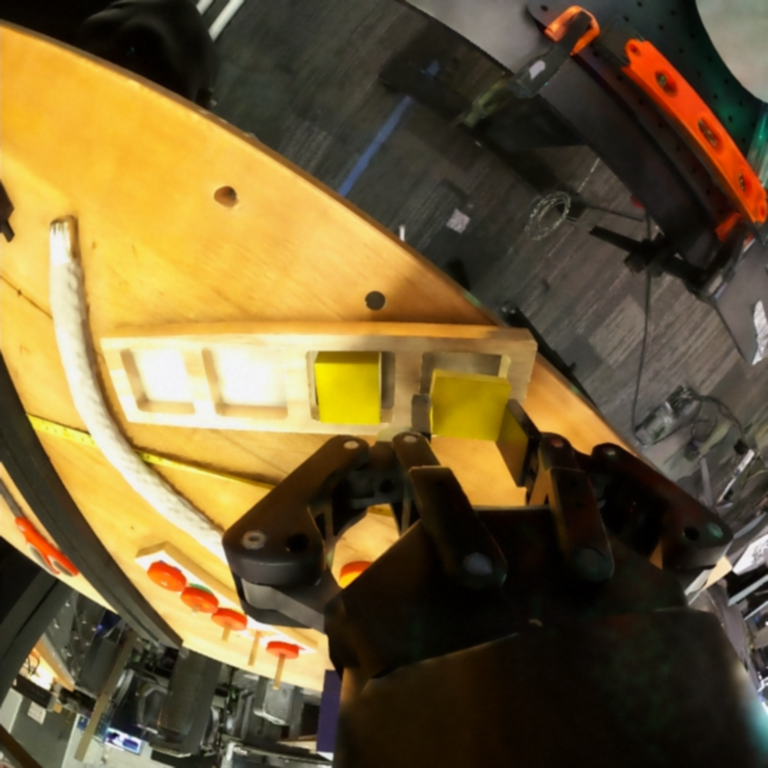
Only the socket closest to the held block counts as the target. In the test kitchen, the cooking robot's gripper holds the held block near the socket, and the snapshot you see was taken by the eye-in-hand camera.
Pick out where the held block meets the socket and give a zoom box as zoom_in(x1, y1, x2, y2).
zoom_in(400, 300, 590, 490)
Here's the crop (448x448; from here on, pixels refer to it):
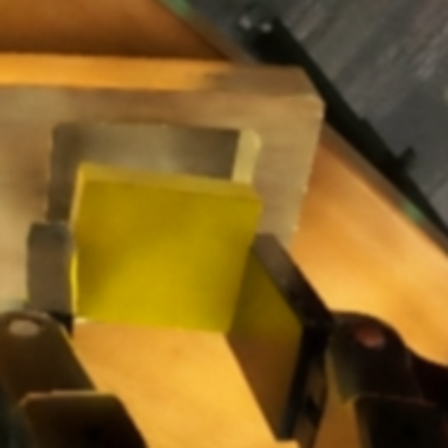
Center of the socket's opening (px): (146,213)
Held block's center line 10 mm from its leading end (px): (160,260)
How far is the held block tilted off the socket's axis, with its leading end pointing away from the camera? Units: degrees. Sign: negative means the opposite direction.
11
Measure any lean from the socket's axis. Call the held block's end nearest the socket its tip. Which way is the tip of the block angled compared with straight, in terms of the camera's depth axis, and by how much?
Away from the camera, 11°
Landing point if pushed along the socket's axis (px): (145,212)
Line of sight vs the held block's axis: 24 deg
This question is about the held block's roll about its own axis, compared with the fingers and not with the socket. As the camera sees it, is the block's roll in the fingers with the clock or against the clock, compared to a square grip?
with the clock
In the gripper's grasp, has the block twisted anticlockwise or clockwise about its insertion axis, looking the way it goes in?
Clockwise
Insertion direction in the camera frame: [0.02, -0.52, 0.85]
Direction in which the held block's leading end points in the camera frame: [0.04, -0.34, 0.94]
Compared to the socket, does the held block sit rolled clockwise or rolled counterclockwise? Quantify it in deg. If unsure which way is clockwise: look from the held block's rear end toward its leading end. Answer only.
5 deg clockwise
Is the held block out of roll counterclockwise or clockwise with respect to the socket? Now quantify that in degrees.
5 deg clockwise
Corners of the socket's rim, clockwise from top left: (52,120), (261,129), (227,294), (38,291)
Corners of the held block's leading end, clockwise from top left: (76,161), (248,182), (220,309), (56,292)
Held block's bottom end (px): (152,238)
